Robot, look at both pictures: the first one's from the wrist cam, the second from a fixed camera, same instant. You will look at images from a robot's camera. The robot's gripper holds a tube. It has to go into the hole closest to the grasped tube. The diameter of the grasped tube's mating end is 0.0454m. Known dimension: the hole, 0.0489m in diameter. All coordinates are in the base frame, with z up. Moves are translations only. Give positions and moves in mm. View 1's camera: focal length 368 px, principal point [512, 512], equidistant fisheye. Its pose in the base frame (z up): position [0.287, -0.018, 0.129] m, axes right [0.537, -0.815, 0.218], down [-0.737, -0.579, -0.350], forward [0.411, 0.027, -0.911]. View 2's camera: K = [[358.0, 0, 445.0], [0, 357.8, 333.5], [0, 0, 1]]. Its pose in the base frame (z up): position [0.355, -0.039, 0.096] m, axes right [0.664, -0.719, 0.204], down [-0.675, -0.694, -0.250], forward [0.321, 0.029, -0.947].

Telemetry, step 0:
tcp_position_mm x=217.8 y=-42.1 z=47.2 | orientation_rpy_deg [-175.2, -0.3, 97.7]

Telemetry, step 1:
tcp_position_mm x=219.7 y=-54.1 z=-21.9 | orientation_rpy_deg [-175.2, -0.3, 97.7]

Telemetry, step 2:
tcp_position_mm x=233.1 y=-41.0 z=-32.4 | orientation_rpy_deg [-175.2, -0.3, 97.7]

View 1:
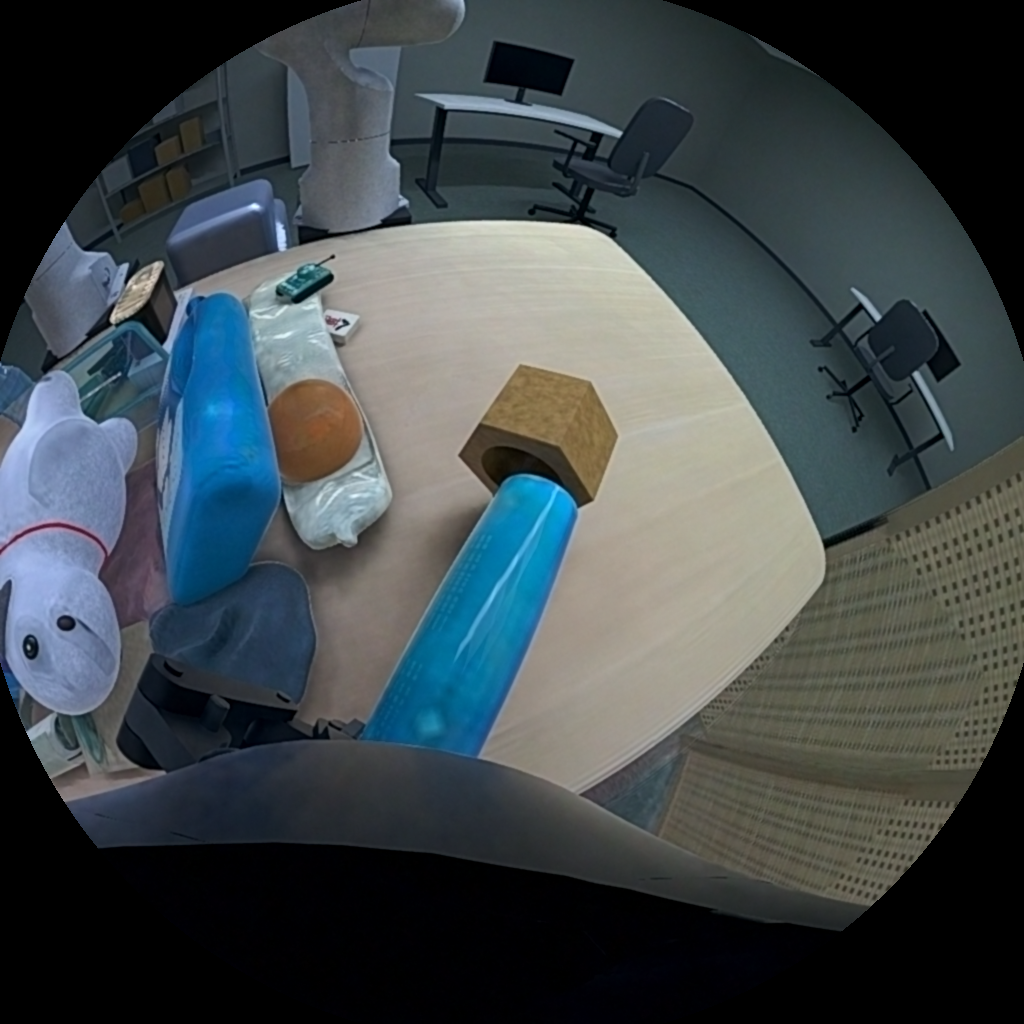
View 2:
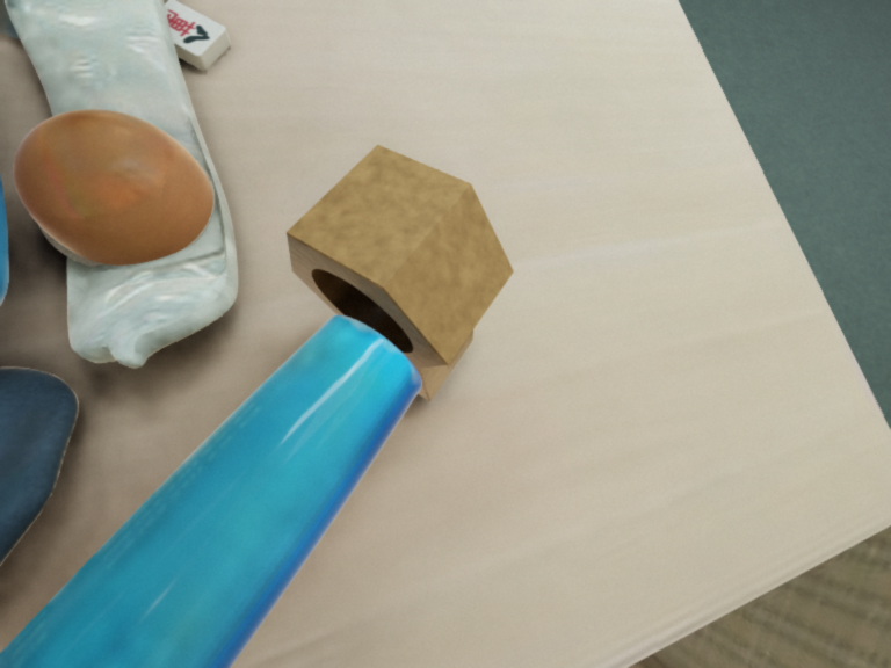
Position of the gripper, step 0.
x=217.8 y=-42.1 z=47.2
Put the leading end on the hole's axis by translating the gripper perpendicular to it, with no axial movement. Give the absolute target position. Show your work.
Now at x=233.1 y=-41.0 z=-32.4
Move by x=-2.0 y=14.1 z=-1.8
x: 233.1 - 2.0 = 231.1
y: -41.0 + 14.1 = -26.9
z: -32.4 - 1.8 = -34.2
Answer: x=231.1 y=-26.9 z=-34.2
